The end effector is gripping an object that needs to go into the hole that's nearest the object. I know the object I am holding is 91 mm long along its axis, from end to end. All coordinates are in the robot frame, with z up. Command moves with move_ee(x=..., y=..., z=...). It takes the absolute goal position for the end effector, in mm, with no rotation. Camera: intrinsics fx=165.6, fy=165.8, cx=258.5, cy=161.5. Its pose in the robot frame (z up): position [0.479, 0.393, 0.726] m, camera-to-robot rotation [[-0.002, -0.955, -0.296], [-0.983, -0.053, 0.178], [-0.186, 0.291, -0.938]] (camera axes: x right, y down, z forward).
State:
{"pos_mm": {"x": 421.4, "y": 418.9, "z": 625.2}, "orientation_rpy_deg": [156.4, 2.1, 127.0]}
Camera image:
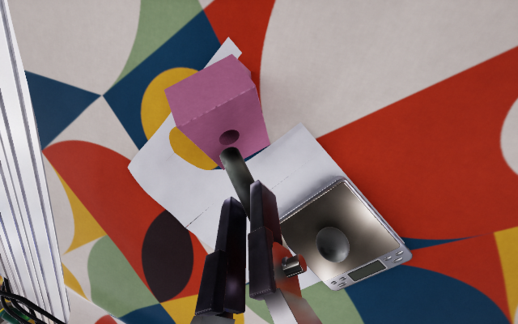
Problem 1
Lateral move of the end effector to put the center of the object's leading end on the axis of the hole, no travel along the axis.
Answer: move_ee(x=425.7, y=414.2, z=625.3)
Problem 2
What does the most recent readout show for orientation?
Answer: [156.4, 2.1, 127.0]
